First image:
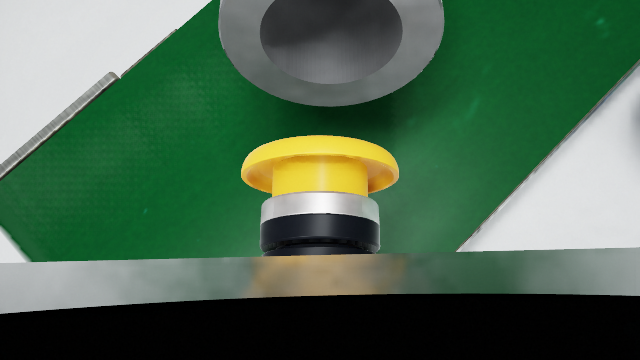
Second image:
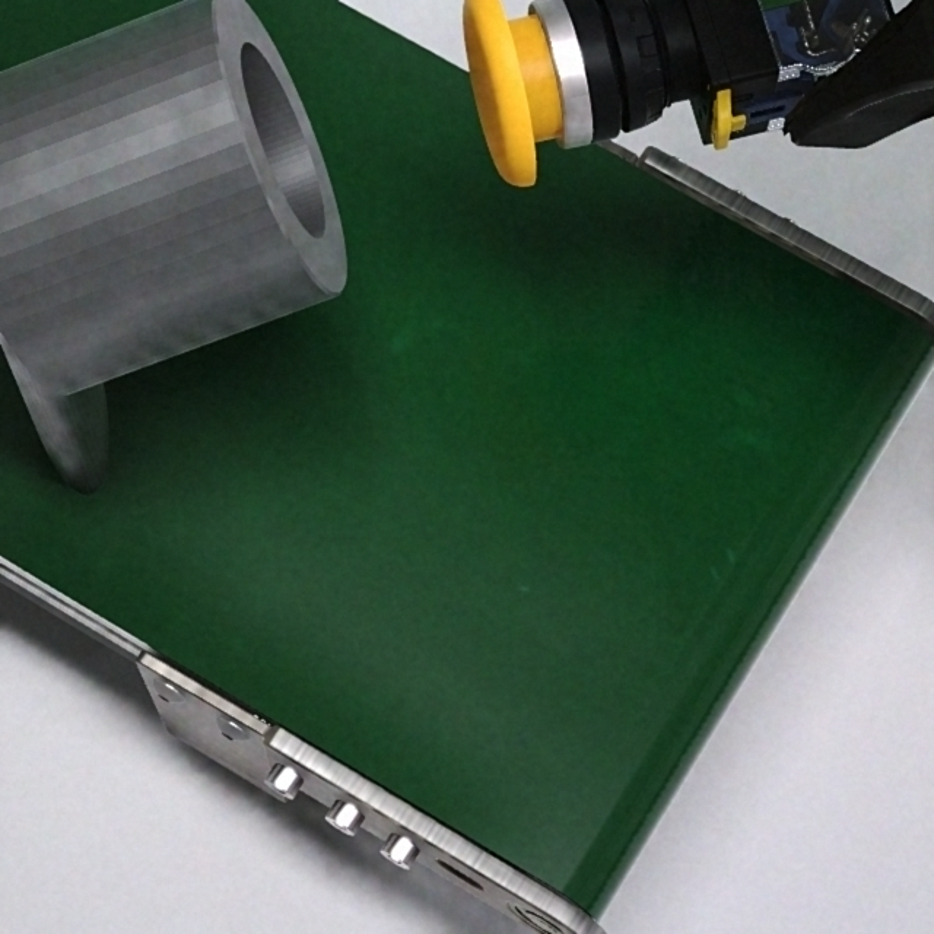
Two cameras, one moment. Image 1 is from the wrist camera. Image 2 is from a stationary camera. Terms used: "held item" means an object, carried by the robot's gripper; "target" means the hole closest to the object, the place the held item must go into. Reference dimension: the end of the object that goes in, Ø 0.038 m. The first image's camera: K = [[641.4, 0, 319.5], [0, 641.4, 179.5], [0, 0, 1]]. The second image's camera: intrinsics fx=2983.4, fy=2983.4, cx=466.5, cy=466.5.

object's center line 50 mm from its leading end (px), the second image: (741, 30)
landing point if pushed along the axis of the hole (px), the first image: (319, 44)

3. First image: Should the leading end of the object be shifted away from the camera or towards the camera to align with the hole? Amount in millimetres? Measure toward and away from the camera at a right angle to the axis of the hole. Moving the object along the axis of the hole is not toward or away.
towards, 3.1 mm

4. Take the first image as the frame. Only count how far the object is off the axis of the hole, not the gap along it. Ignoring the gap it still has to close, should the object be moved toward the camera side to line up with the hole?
Yes
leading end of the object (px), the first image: (319, 156)
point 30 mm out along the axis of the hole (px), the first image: (332, 123)
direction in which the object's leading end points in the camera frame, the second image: [-0.97, 0.24, -0.07]

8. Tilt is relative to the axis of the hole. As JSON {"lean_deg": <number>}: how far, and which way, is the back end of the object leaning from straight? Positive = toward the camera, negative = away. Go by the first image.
{"lean_deg": -16}

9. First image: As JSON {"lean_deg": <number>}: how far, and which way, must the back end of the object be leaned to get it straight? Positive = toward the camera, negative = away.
{"lean_deg": 16}
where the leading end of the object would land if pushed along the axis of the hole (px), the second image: (293, 162)
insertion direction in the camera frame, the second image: [-0.93, 0.33, 0.18]

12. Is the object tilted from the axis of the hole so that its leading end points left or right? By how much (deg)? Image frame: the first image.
0 deg

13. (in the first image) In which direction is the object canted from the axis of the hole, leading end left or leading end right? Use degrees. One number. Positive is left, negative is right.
0
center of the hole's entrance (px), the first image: (331, 36)
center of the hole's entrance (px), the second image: (283, 140)
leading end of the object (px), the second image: (480, 91)
